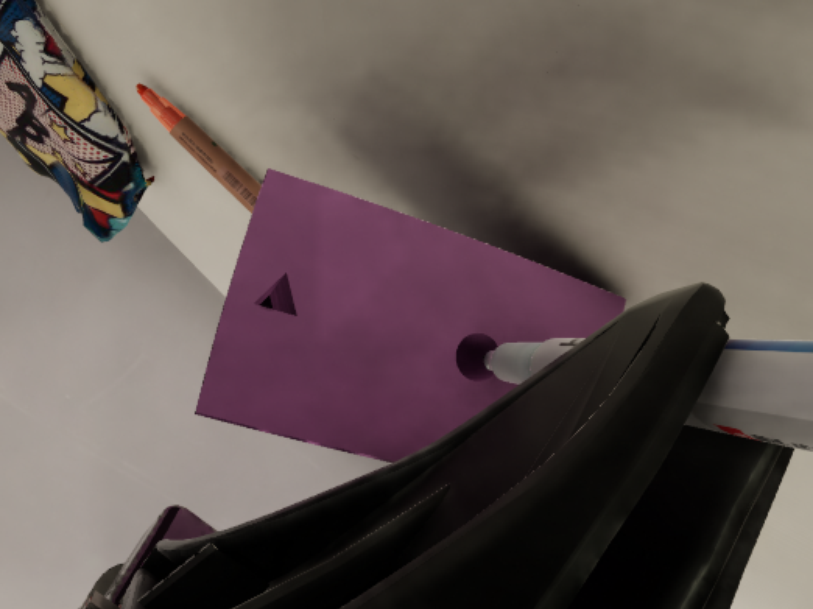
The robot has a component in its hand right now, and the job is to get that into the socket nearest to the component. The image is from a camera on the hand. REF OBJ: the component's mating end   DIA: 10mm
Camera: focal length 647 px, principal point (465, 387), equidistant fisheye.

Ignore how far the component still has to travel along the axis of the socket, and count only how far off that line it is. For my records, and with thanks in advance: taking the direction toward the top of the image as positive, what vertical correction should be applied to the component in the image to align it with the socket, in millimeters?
+0.7 mm

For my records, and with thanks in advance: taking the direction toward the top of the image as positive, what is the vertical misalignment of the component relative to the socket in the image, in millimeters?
-0.7 mm

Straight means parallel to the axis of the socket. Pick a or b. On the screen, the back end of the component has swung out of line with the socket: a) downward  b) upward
a

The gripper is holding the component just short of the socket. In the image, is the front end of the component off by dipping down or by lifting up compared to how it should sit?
up

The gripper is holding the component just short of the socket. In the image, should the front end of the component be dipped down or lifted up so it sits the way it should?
down

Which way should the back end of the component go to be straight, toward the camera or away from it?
Away from the camera, by 3.7°.

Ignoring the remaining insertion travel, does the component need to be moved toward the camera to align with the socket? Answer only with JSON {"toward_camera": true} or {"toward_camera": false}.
{"toward_camera": true}

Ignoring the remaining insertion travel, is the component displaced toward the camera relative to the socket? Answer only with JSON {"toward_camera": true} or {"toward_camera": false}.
{"toward_camera": false}
